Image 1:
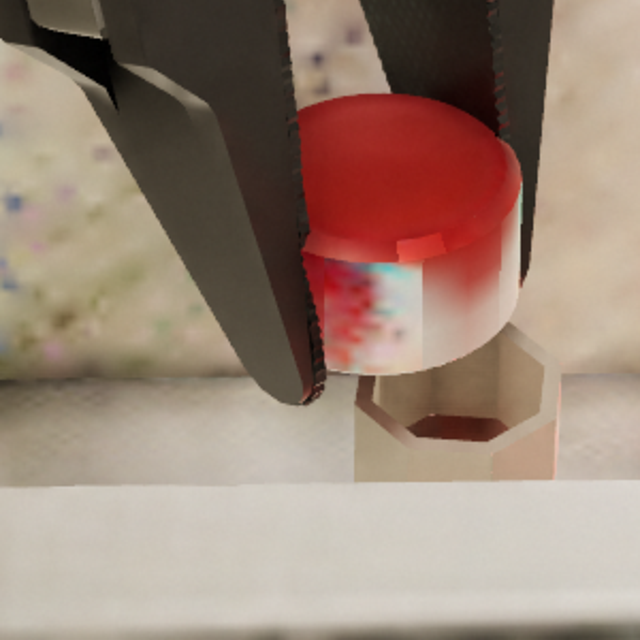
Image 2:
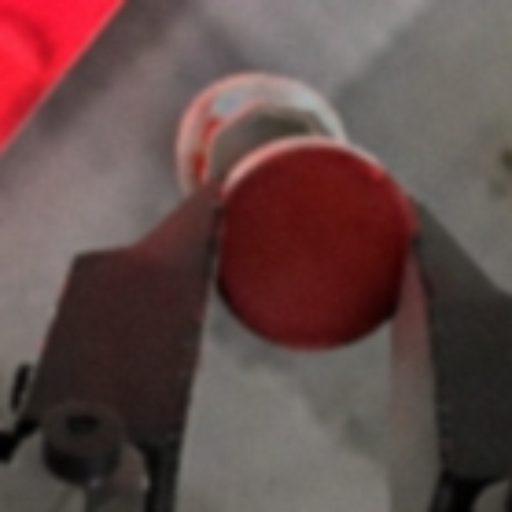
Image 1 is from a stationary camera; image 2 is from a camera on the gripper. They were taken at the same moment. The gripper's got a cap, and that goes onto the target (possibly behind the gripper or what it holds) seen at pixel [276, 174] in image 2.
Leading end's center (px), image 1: (379, 292)
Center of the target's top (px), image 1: (458, 383)
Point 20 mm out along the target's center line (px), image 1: (462, 196)
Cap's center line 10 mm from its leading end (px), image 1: (378, 194)
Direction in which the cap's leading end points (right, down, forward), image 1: [-0.03, 0.82, 0.57]
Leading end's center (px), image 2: (308, 232)
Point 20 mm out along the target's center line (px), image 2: (289, 191)
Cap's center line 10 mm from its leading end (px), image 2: (313, 248)
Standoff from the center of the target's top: 8.4 mm
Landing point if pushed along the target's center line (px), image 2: (301, 223)
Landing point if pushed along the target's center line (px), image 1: (378, 369)
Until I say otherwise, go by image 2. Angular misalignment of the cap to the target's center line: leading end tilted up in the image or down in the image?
Up
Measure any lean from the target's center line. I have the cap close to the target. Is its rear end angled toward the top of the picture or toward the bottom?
Bottom
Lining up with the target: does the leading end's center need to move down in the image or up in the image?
Up
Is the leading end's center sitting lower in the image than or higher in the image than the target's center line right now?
Lower
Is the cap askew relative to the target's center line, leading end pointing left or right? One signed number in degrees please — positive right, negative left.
2
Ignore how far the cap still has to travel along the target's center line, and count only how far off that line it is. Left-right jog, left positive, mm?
3.1 mm
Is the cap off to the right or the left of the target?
It's off to the right.
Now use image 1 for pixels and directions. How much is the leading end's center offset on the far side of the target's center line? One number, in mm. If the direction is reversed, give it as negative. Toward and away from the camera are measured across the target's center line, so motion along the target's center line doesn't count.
1.6
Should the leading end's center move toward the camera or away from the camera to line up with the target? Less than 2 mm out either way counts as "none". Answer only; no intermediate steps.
none
